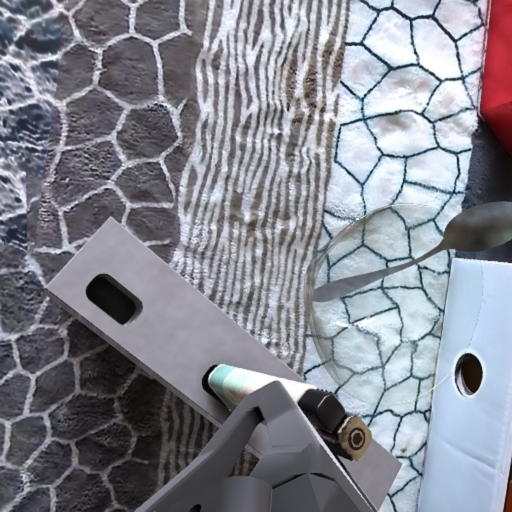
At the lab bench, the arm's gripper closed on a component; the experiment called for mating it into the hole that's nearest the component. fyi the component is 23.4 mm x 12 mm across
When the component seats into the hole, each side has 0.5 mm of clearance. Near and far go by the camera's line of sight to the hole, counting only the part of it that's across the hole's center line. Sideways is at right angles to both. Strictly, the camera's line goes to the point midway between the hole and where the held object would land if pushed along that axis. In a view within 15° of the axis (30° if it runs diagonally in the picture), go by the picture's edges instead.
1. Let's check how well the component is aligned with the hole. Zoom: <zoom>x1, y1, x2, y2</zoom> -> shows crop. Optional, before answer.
<zoom>170, 310, 340, 480</zoom>
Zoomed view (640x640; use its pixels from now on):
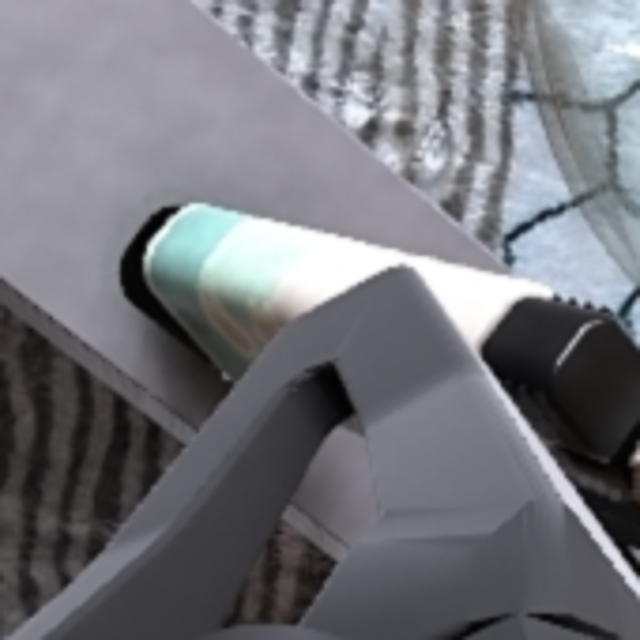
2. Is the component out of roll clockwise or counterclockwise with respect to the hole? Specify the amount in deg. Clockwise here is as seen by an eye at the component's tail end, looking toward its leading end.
Clockwise, 9°
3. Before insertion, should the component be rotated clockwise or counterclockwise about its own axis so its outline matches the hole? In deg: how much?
Counterclockwise, 9°
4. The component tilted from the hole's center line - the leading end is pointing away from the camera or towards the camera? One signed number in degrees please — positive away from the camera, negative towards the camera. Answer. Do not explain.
-5
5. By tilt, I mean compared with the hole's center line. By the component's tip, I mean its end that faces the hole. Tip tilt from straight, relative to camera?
5° toward the camera.
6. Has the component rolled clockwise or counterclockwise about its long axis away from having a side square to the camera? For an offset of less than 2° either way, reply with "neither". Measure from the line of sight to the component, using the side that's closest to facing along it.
Clockwise
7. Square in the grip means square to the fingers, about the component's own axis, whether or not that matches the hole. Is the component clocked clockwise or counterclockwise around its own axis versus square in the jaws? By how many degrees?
Counterclockwise, 2°
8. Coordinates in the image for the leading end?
(222,295)
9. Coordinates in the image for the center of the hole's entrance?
(212,295)
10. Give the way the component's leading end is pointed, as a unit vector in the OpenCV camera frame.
[-0.49, 0.09, 0.87]
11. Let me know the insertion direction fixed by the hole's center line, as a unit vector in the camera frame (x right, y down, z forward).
[-0.41, 0.12, 0.90]
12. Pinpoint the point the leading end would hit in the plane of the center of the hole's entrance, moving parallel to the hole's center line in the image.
(216,293)
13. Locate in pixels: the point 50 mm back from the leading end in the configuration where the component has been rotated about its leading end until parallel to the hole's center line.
(415,363)
